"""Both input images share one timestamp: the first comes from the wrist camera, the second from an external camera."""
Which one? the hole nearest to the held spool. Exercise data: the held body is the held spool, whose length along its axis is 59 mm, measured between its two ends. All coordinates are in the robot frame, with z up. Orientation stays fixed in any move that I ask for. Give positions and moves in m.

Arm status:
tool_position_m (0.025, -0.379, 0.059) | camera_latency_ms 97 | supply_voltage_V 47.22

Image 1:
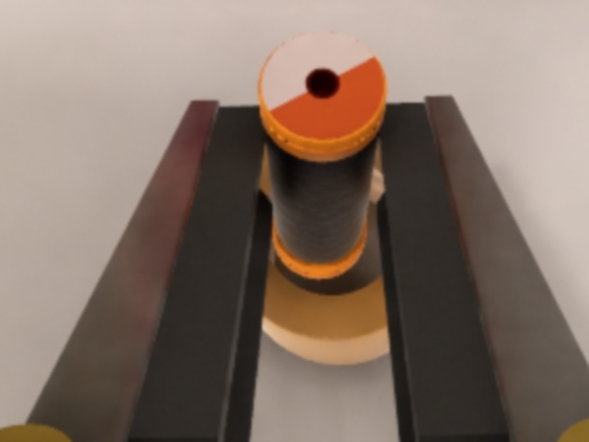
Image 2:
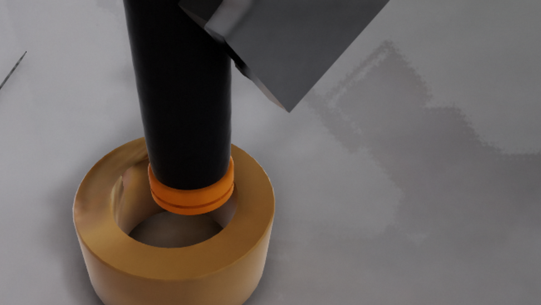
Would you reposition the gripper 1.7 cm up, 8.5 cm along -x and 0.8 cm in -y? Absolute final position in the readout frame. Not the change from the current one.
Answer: (-0.060, -0.387, 0.076)
